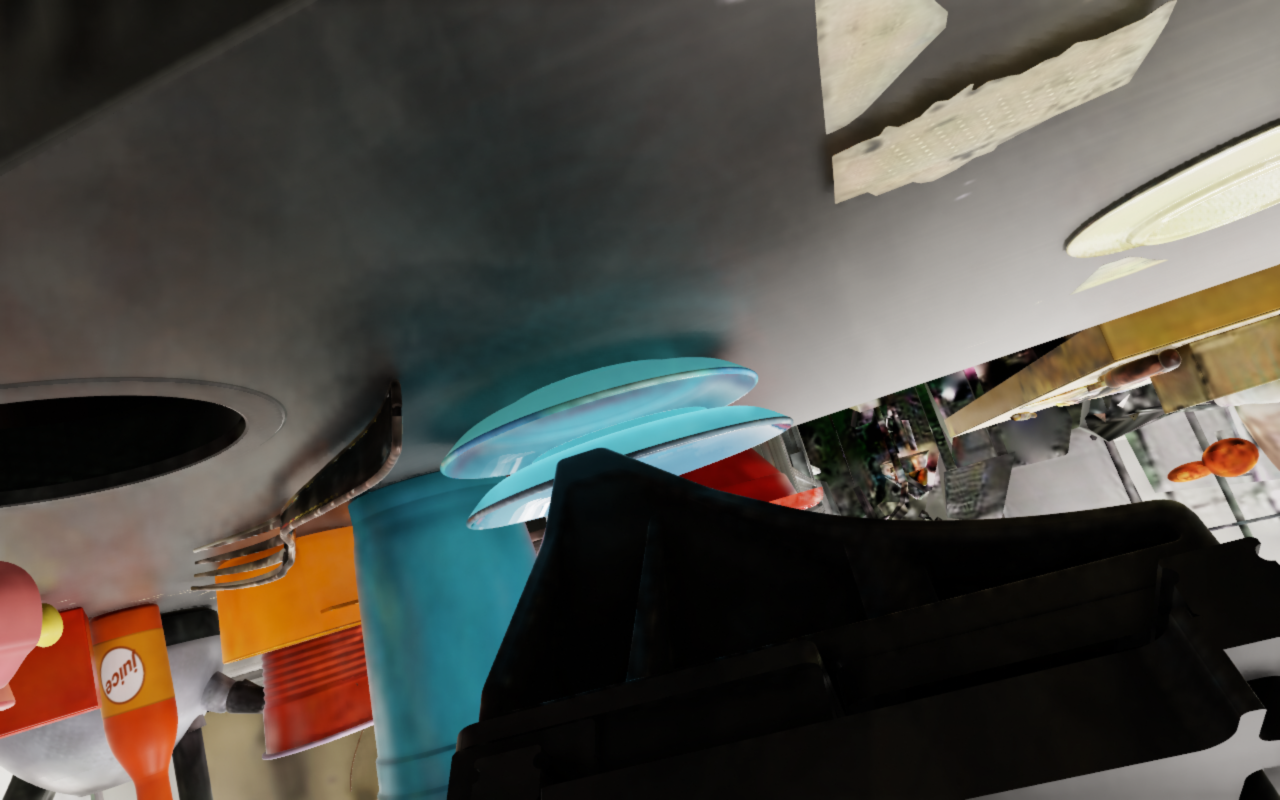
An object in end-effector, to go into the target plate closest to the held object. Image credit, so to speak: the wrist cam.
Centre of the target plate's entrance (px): (603, 429)
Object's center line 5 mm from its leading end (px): (625, 453)
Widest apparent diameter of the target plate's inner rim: 314 px
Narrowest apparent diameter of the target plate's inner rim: 51 px
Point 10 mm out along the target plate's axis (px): (612, 461)
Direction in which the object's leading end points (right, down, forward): [-0.30, -0.94, 0.18]
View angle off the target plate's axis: 81°
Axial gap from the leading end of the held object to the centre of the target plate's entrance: 4.5 mm
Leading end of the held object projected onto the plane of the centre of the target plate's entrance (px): (616, 423)
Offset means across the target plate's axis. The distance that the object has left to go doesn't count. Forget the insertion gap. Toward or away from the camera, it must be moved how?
Away from the camera
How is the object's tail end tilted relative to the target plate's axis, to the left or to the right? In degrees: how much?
Right, 1°
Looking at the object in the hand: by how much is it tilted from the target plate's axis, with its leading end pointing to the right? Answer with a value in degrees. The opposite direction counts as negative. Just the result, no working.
-1
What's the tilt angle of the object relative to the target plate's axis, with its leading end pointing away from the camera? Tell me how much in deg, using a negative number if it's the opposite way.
0
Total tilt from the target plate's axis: 1°
